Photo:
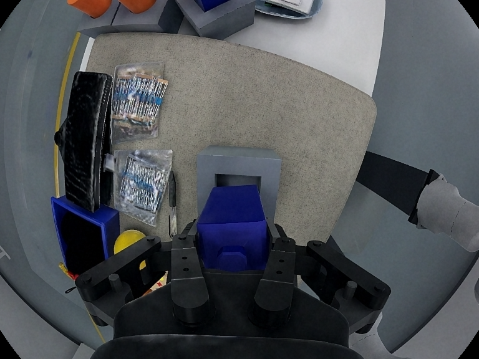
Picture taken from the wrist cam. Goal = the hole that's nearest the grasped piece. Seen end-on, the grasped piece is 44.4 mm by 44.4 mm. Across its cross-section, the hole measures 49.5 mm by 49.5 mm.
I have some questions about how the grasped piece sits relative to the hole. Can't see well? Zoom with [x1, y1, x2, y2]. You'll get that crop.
[150, 150, 320, 320]
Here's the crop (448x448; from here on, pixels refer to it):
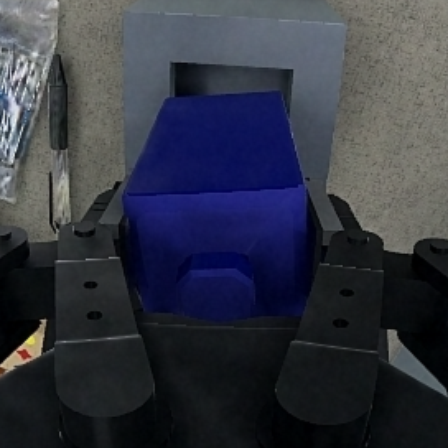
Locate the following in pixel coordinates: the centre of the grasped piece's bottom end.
(226, 147)
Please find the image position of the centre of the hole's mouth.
(228, 122)
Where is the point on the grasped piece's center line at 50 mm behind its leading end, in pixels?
(222, 213)
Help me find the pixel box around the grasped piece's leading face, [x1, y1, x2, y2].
[164, 89, 285, 200]
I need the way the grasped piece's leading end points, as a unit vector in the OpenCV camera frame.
[0.01, -0.26, 0.96]
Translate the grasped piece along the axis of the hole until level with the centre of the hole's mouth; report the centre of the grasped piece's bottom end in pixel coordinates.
(228, 133)
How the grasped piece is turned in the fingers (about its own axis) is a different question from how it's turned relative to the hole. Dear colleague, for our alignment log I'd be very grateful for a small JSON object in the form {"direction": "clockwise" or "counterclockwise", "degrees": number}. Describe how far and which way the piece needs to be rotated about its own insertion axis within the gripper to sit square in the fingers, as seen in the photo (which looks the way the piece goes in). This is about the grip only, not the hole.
{"direction": "clockwise", "degrees": 6}
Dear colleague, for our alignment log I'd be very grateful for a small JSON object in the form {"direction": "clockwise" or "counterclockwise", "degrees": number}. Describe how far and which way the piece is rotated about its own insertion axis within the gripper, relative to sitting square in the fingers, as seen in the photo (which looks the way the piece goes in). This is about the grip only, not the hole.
{"direction": "counterclockwise", "degrees": 6}
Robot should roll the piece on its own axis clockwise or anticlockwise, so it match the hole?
clockwise
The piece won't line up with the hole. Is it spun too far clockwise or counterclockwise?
It's spun 7° too far counterclockwise.
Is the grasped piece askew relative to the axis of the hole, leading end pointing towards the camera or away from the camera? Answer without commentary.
Away
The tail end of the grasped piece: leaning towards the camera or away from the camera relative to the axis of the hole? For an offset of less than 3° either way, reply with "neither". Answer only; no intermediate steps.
neither
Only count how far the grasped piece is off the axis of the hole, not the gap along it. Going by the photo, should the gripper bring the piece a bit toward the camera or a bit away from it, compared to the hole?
A bit toward the camera, 5 mm.
